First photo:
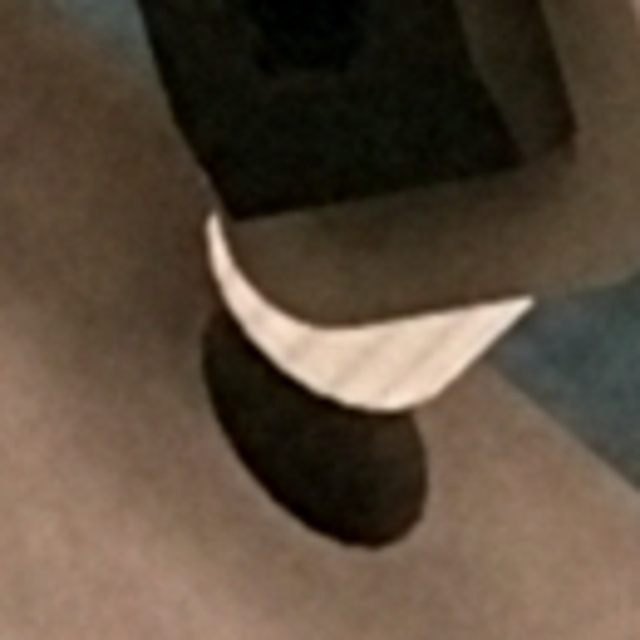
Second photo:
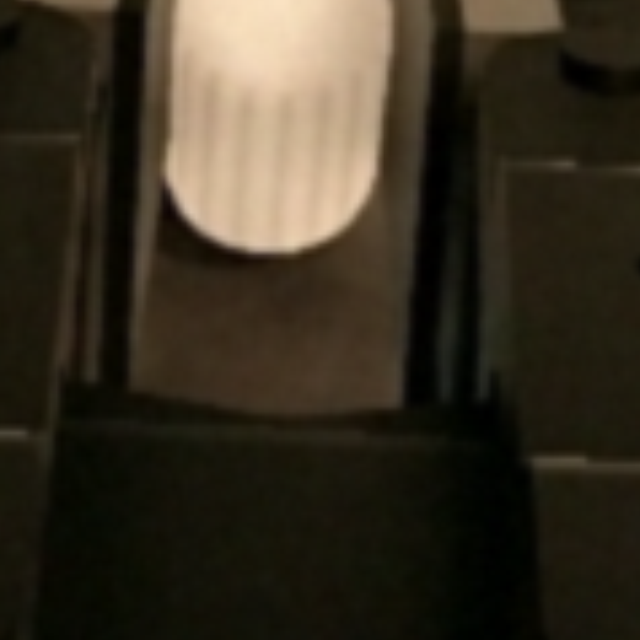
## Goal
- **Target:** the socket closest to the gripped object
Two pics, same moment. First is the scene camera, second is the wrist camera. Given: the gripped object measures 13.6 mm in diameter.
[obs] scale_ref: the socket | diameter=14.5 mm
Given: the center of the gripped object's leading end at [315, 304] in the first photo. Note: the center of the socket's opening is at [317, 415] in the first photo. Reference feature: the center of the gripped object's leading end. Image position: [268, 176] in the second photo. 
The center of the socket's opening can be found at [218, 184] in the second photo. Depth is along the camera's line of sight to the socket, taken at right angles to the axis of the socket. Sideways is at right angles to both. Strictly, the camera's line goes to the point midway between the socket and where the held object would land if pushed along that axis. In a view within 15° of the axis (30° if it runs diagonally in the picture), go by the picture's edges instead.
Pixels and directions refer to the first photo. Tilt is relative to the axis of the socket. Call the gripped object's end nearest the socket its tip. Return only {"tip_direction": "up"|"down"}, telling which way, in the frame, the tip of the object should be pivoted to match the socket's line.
{"tip_direction": "up"}

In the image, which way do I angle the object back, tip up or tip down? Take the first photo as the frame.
Tip up

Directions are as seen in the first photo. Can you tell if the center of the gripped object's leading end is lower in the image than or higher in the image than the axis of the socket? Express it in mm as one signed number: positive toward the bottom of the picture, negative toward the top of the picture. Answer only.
-4

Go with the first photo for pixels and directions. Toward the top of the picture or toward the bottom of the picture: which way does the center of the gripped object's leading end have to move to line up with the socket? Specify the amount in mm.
down, 4 mm

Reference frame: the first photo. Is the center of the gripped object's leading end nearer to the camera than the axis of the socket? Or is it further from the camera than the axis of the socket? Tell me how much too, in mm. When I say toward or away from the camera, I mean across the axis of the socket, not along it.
nearer, 3 mm

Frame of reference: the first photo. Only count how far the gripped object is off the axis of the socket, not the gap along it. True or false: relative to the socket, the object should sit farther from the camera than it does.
True
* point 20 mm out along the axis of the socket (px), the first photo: [610, 203]
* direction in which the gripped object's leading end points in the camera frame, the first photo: [-0.64, 0.59, 0.49]
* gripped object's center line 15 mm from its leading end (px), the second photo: [280, 33]
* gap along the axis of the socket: 6 mm
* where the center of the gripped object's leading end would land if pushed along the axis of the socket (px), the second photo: [262, 235]
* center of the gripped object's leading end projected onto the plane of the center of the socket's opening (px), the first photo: [233, 364]
